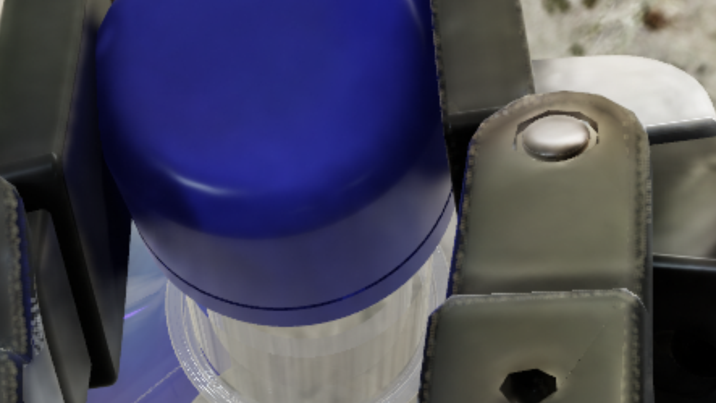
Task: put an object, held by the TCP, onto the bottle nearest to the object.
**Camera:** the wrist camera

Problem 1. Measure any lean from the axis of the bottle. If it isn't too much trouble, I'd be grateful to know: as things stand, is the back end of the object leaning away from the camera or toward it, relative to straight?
Away
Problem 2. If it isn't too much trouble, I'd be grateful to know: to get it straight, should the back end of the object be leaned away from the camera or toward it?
Toward
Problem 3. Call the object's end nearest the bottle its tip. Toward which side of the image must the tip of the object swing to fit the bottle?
Left
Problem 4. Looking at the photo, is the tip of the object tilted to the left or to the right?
To the right.
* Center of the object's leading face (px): [294, 175]
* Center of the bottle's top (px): [303, 231]
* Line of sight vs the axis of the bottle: 20 deg
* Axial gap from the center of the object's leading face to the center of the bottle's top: 14 mm
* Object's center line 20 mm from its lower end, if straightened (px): [284, 85]
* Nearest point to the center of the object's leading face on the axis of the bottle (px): [297, 177]
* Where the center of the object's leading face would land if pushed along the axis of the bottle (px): [299, 229]
